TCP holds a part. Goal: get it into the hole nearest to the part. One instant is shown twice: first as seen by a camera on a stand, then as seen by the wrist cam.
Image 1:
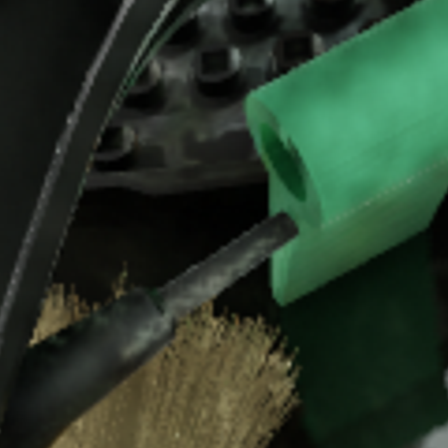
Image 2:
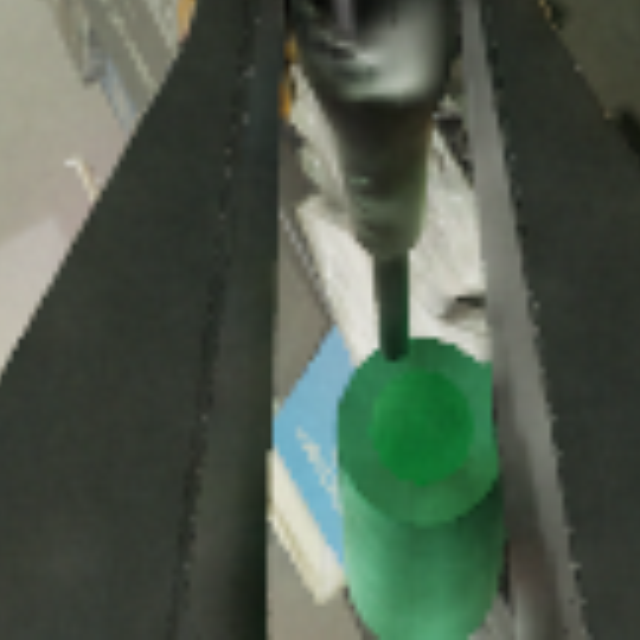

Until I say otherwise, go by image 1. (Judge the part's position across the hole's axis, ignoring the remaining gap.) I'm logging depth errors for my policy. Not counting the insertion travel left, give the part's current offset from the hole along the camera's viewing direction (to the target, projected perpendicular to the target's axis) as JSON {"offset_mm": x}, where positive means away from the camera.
{"offset_mm": -3}
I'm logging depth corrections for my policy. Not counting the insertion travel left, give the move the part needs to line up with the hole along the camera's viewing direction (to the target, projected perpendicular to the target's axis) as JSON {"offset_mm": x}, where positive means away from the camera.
{"offset_mm": 3}
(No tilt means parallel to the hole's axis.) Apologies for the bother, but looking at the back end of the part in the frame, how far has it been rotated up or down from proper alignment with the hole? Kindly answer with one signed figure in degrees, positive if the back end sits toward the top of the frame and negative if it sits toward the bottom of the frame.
-6°
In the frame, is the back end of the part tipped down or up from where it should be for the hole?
down
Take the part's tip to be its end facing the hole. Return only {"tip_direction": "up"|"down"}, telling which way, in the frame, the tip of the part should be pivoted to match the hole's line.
{"tip_direction": "down"}
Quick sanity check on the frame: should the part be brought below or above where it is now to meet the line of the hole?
Above
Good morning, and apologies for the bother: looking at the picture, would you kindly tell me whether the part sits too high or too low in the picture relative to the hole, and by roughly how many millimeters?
Too low, by 8 mm
